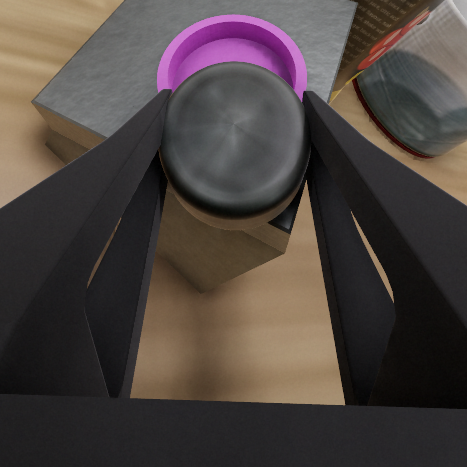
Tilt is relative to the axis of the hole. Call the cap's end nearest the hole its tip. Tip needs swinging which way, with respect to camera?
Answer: Toward the camera.

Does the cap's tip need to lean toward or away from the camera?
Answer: It needs to lean toward the camera.

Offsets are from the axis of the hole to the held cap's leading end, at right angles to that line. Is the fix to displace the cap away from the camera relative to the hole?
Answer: Yes

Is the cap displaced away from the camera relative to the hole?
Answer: No
